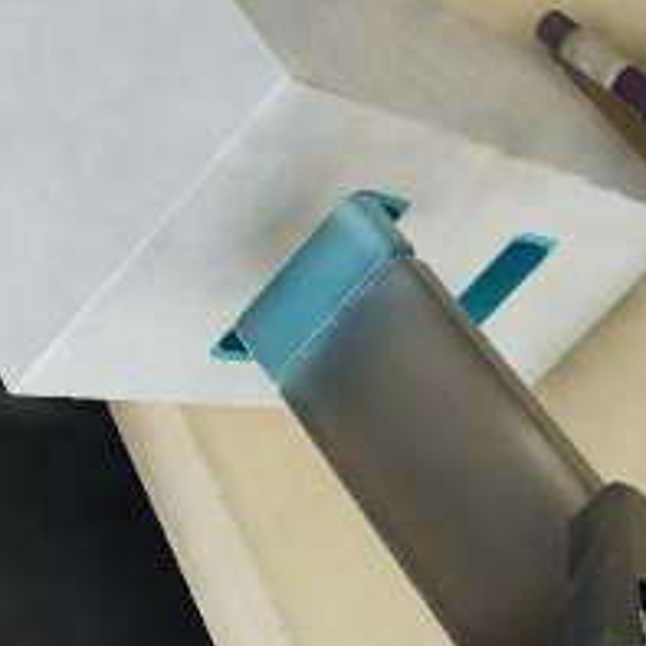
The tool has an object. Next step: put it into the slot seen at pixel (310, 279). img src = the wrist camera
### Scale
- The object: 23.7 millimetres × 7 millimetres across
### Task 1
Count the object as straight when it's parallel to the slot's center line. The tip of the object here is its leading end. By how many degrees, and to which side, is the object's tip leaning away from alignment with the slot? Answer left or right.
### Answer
2 degrees, left

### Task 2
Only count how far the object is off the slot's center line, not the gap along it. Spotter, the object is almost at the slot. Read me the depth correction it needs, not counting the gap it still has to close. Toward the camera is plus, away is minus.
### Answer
-17.1 mm
